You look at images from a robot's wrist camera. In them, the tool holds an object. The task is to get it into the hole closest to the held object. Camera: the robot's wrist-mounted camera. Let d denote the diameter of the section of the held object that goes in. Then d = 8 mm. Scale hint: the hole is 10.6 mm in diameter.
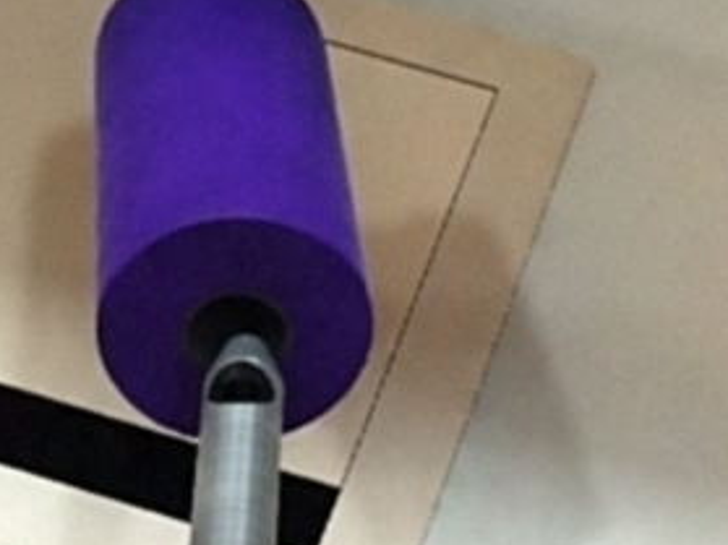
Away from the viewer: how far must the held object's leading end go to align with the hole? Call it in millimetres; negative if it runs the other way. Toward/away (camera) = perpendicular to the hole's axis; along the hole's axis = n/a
+2.2
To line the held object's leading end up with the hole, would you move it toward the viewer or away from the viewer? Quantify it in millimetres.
Away, 2.2 mm
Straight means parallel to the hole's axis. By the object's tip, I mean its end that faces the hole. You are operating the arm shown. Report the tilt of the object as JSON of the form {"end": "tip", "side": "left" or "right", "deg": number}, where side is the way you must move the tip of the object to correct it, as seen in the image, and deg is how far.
{"end": "tip", "side": "left", "deg": 6.0}
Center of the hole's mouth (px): (236, 336)
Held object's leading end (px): (246, 350)
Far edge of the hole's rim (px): (240, 377)
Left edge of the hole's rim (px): (186, 341)
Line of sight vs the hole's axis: 36.6°
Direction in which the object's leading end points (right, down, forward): [0.00, -0.76, 0.65]
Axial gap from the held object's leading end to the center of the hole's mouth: 5.4 mm
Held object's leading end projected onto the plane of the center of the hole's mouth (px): (243, 319)
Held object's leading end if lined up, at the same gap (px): (239, 368)
